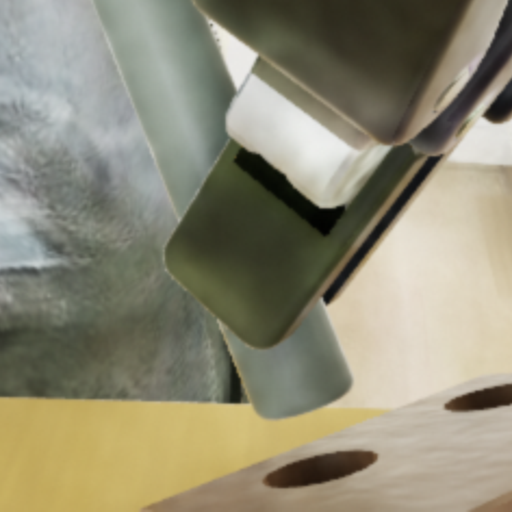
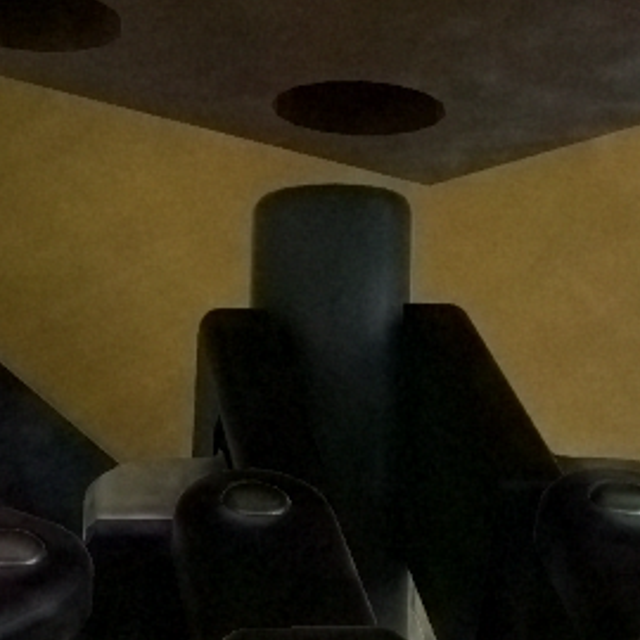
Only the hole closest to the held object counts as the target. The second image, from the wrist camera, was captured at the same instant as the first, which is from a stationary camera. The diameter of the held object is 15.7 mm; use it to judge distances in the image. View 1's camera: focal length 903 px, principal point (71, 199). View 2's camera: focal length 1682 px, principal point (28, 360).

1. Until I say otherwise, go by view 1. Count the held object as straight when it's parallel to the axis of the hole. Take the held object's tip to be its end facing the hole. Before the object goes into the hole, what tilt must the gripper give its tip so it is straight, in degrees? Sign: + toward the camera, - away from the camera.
+1.8°
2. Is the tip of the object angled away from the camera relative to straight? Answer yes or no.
yes
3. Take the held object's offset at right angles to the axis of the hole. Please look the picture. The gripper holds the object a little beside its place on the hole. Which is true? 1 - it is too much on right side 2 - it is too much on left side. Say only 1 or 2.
1
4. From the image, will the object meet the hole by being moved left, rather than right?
Yes
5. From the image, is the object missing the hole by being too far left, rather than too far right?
No
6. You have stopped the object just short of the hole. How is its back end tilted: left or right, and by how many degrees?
Left, 5.2°
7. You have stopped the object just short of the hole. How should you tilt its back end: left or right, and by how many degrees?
Right, 5.2°
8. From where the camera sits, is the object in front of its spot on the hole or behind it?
behind
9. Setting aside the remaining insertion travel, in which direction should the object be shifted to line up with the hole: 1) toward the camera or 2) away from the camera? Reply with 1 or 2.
1
